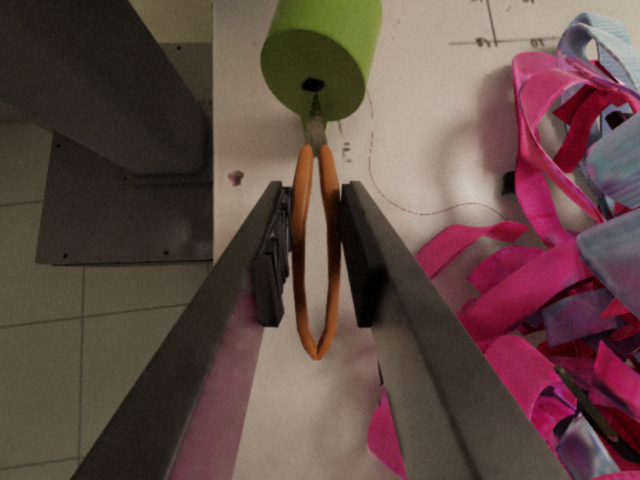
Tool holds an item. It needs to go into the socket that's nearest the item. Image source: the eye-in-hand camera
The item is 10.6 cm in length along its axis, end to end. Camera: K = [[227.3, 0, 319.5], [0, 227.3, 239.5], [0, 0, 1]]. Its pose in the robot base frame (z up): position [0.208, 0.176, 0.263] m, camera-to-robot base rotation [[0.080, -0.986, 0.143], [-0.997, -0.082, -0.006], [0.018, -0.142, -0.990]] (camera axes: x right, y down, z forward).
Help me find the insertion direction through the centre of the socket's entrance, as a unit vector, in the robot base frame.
[0.99, -0.16, 0.00]
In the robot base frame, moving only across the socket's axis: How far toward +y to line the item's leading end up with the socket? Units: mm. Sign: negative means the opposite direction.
2
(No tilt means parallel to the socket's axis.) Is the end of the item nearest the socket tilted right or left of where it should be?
left
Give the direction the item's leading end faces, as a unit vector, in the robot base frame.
[1.00, 0.09, 0.01]
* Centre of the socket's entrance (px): [312, 85]
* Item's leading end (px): [315, 89]
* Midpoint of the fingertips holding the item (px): [316, 207]
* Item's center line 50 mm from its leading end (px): [316, 205]
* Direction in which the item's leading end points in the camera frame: [-0.01, -0.99, 0.14]
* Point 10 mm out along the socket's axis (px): [306, 106]
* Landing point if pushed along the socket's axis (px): [316, 86]
